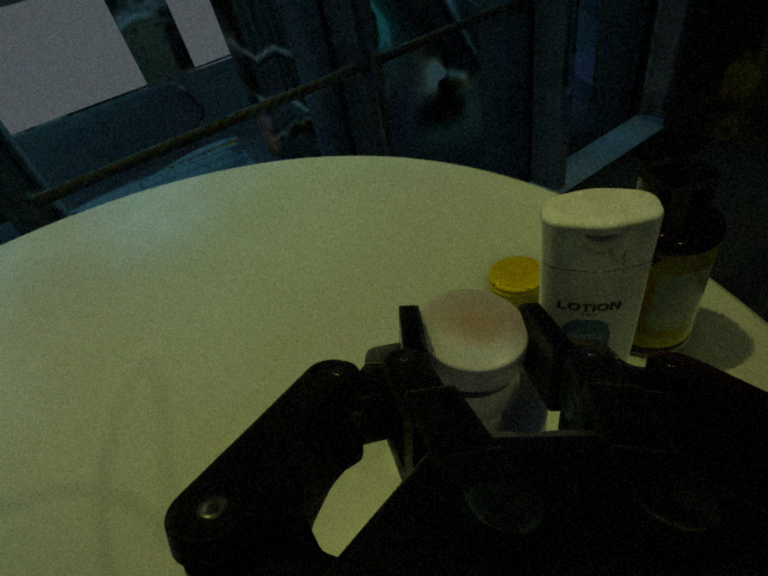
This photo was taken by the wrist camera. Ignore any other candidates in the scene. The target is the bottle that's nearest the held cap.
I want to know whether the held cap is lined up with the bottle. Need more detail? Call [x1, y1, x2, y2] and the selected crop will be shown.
[360, 270, 560, 470]
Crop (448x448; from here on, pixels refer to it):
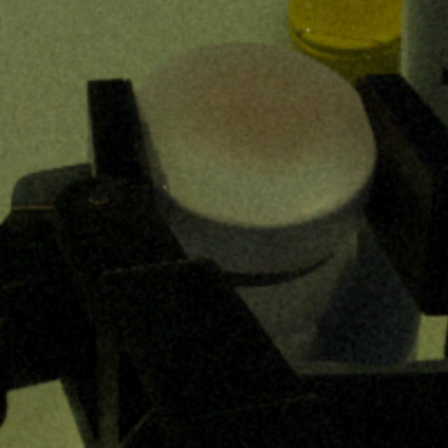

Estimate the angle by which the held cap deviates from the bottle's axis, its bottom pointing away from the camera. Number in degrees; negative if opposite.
1

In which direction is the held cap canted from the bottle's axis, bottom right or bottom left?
Left

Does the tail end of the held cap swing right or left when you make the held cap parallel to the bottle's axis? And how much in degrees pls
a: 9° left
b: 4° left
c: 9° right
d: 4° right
a

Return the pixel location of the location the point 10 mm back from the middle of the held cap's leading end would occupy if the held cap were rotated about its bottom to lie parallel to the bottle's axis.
(239, 133)

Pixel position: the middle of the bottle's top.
(249, 200)

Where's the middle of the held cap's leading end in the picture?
(244, 174)

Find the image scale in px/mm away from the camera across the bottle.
4.6

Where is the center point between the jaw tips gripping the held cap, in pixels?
(238, 130)

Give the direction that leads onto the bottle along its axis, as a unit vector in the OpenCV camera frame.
[0.20, 0.74, 0.64]

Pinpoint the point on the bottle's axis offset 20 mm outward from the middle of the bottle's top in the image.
(240, 119)

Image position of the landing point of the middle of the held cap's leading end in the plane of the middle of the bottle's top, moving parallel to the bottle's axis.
(247, 200)

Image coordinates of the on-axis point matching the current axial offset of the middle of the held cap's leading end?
(246, 174)
